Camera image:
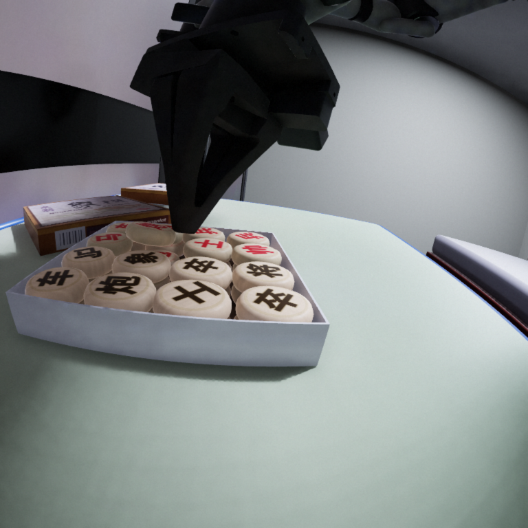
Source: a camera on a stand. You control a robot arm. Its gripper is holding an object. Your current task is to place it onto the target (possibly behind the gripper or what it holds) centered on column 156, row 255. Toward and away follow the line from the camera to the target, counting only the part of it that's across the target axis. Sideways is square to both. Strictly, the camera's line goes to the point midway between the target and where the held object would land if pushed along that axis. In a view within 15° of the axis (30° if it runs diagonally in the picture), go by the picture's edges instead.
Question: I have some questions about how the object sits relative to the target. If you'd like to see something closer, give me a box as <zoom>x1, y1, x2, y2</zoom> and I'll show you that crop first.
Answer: <zoom>90, 190, 200, 300</zoom>
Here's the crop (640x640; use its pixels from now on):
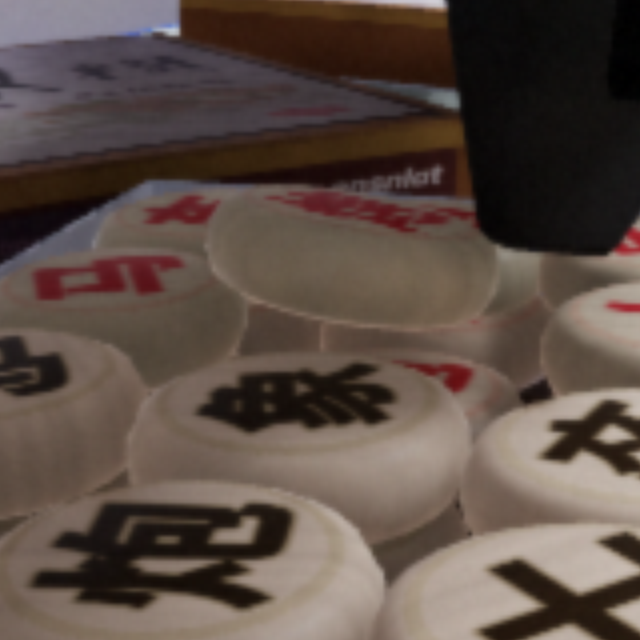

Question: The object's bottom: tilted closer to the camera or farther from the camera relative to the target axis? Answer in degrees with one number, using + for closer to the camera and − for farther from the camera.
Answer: 5

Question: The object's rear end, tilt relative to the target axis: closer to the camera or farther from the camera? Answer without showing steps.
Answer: farther

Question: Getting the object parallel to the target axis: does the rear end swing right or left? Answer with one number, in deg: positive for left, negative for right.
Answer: 9

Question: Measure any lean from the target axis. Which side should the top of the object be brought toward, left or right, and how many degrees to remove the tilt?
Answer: Left, 9°

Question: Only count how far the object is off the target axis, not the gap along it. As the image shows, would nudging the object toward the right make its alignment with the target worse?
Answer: No

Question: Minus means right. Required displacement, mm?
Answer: -4 mm

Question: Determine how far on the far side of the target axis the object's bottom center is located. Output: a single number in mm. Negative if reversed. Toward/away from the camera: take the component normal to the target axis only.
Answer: -2
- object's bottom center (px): [345, 298]
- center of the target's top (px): [386, 384]
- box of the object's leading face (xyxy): [209, 265, 480, 336]
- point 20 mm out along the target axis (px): [388, 170]
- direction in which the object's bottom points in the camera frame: [-0.25, 0.95, 0.20]

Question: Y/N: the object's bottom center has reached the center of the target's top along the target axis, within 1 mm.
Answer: no
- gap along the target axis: 9 mm
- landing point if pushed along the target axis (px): [346, 392]
